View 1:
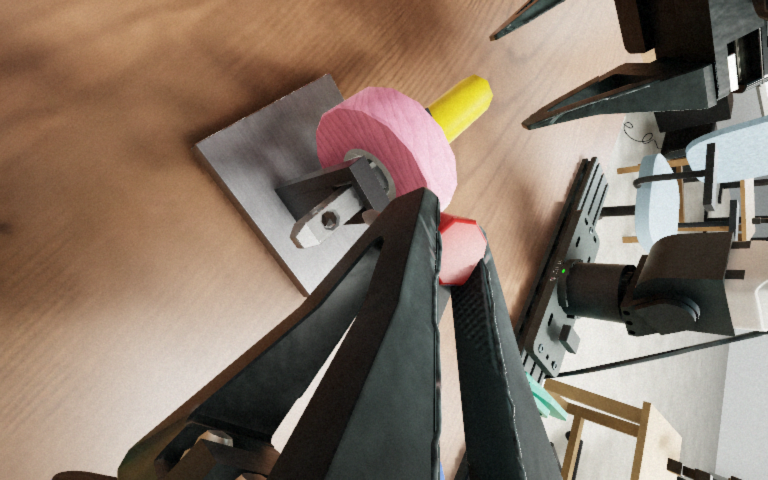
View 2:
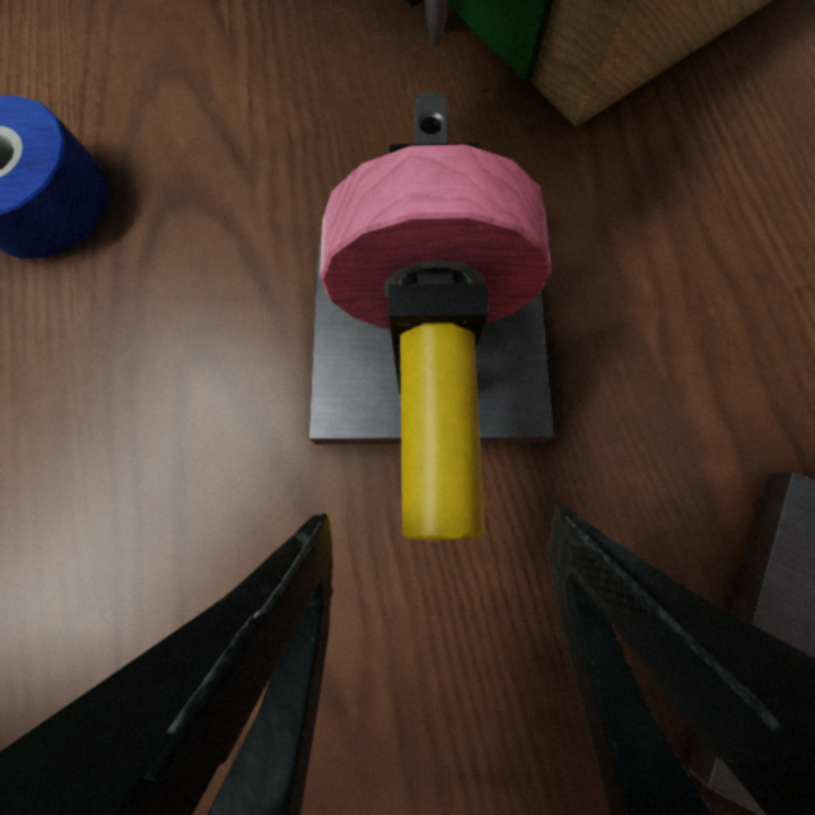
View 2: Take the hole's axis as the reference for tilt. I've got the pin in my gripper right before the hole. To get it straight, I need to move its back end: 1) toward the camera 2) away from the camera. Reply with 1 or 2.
1
